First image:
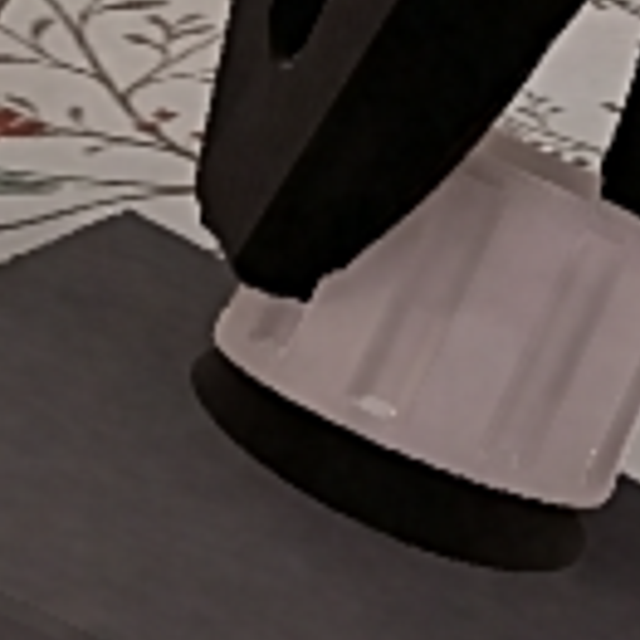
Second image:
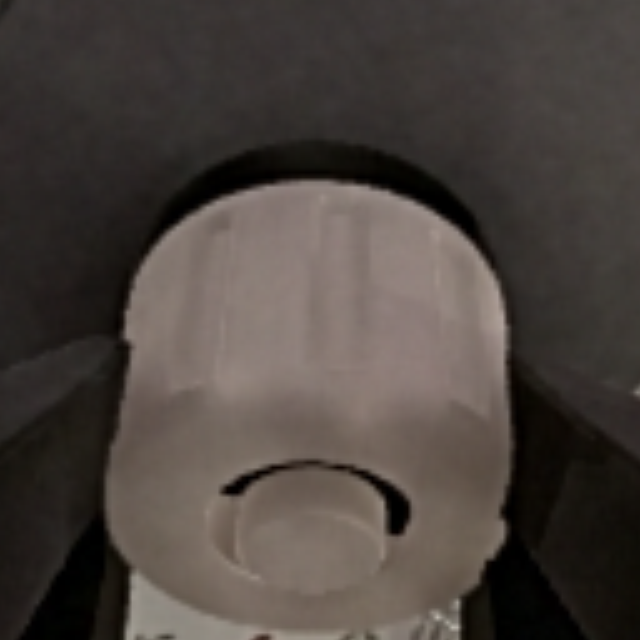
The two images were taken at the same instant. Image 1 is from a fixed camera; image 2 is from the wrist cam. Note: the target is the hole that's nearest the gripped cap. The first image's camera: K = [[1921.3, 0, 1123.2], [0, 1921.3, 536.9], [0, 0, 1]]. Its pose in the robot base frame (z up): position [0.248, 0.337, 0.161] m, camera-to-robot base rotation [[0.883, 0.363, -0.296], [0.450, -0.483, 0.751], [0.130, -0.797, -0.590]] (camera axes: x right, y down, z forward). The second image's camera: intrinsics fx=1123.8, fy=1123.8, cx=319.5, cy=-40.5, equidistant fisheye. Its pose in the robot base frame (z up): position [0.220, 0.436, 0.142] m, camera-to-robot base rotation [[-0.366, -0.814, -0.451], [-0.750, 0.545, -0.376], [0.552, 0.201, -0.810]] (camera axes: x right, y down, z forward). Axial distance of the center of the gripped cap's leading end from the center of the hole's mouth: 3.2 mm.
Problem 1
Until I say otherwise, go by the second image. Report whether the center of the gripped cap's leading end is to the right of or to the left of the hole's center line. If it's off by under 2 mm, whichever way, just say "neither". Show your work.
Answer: Leading end at (315, 332), hole at (314, 309)
Gap along the axis ≈ 3.2 mm
Pushed straight in, it lands at (315, 310)
Its miss has a component of 0.9 px right
Scale that way ≈ 12.9 px/mm
Offset = 0.9 / 12.9 = 0.1 mm
Answer: neither
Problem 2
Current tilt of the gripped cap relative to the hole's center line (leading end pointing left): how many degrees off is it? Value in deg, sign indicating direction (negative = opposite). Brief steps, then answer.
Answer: Leading end at (315, 332)
20 mm back along its center line: (311, 543)
If it were straight, that would be at (319, 508)
The difference has a component of 9.3 px left
At about 16.49 px/mm, that's 9.3 / 16.49 = 0.6 mm
Its back end leans asin(0.6 / 20) = 2° that way, so its leading end points right
Answer: -2
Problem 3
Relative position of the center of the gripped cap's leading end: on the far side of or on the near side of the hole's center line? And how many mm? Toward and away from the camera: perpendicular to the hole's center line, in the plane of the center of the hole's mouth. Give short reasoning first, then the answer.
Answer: The second image: leading end at (315, 332), hole at (314, 309)
The first image: leading end at (418, 416), hole at (398, 455)
Let g be the gap along the axis, d the offset away from the second image's camera, and s the offset to the right in the second image
s ≈ 0.1 mm
In the second image it looks 1.8 mm out along the axis: 0.53 g + 0.85 d = 1.8
In the first image it looks 3.0 mm out along the axis: 0.94 g + 0.29 d - 0.19 s = 3.0
Solving: g = 3.2 mm, d = 0.1 mm
Answer: 0.1 mm to the far side
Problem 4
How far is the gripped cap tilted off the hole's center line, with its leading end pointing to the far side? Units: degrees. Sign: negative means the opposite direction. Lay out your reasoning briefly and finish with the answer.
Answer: If it were straight, the gripped cap would be seen about 33° from end-on
It's seen about 42° from end-on
Its back end leans 42 - 33 = 9° to the far side, so its leading end points to the near side
Answer: -9
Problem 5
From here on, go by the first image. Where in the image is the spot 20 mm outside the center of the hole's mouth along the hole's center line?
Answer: (532, 214)
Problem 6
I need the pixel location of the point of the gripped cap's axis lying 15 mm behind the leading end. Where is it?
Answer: (507, 224)
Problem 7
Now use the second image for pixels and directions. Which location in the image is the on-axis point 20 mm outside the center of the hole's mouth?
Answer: (317, 474)
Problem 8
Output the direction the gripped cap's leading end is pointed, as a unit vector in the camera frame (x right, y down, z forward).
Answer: [0.01, -0.40, 0.92]
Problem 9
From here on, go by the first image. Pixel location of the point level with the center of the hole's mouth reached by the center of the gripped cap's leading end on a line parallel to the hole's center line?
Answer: (397, 454)
